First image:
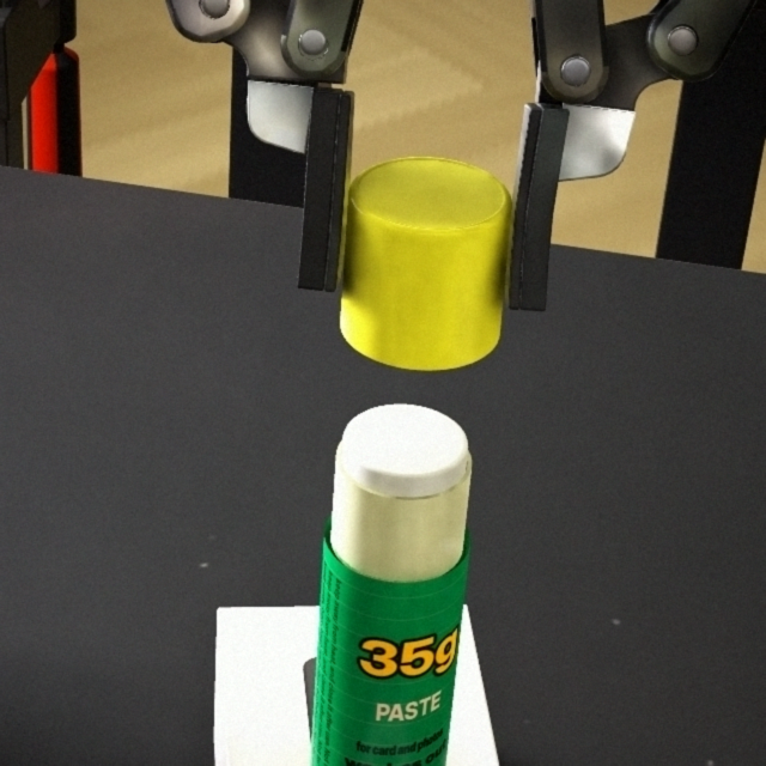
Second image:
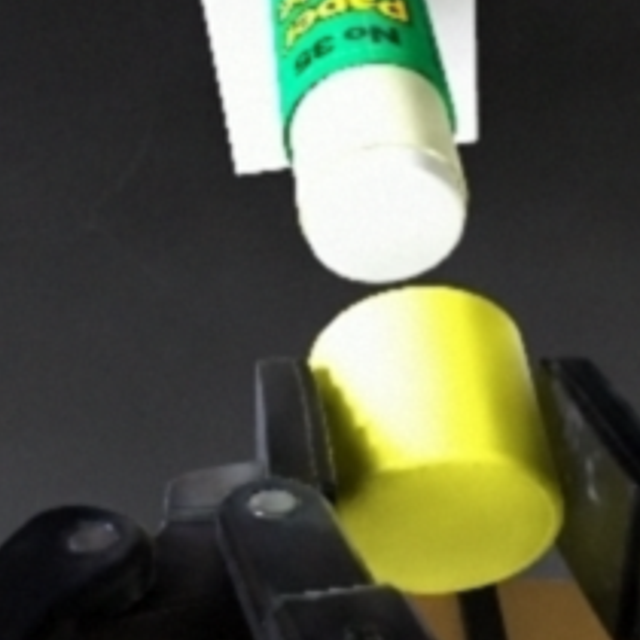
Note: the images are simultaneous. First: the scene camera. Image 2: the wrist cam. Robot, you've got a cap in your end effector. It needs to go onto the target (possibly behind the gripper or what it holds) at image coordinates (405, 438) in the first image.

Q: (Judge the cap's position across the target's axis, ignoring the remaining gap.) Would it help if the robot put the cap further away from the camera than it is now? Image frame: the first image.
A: Yes
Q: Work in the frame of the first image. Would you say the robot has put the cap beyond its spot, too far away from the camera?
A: No
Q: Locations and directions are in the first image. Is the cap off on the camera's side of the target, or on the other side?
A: the camera's side
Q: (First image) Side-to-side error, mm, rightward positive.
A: 0.9 mm
